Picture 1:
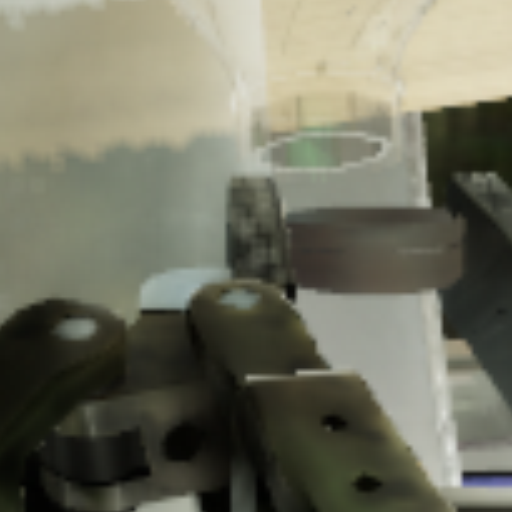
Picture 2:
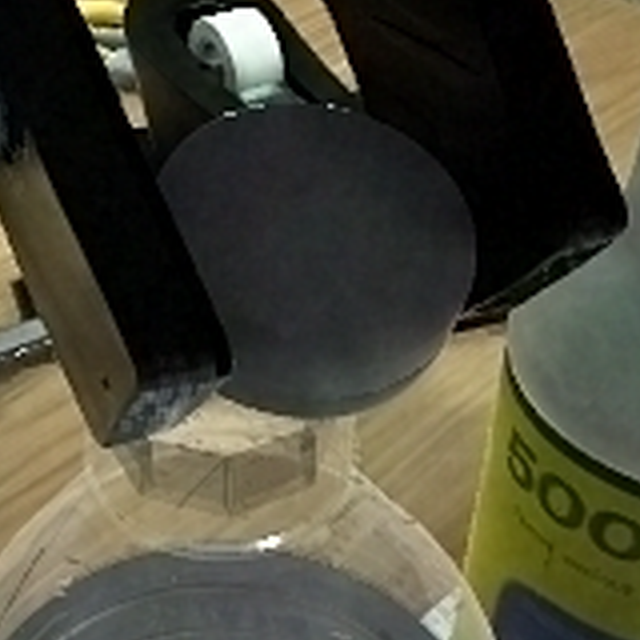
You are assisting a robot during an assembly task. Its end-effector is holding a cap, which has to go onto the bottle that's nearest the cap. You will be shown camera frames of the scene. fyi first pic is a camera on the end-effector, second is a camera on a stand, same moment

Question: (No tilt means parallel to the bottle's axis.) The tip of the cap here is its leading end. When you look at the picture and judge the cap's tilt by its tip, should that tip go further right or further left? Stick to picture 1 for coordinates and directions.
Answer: The tip should go further left.

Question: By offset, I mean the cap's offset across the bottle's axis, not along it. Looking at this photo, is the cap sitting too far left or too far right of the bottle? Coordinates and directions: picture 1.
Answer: It's sitting too far right.

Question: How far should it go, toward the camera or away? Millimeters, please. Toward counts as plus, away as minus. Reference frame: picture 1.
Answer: +2.1 mm

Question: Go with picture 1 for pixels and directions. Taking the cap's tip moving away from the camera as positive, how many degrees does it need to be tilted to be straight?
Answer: 19°

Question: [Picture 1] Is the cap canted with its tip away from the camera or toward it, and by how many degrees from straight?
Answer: Tip toward the camera, 19°
